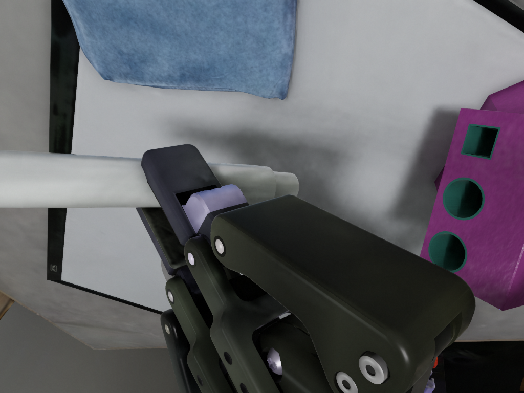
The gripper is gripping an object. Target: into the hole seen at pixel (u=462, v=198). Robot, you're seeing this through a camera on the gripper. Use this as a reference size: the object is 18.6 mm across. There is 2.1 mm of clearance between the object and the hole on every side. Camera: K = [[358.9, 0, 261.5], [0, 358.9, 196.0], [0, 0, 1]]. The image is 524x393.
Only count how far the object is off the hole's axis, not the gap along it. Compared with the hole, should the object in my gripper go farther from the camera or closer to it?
It should go closer to the camera.

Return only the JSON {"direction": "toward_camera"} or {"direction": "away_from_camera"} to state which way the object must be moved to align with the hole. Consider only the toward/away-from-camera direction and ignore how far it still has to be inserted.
{"direction": "toward_camera"}

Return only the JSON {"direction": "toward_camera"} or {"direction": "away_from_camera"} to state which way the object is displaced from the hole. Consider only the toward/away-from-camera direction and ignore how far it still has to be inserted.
{"direction": "away_from_camera"}

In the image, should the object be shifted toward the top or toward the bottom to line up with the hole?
Toward the bottom

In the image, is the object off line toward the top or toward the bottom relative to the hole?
Toward the top

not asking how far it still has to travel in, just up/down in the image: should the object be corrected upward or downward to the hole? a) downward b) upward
a
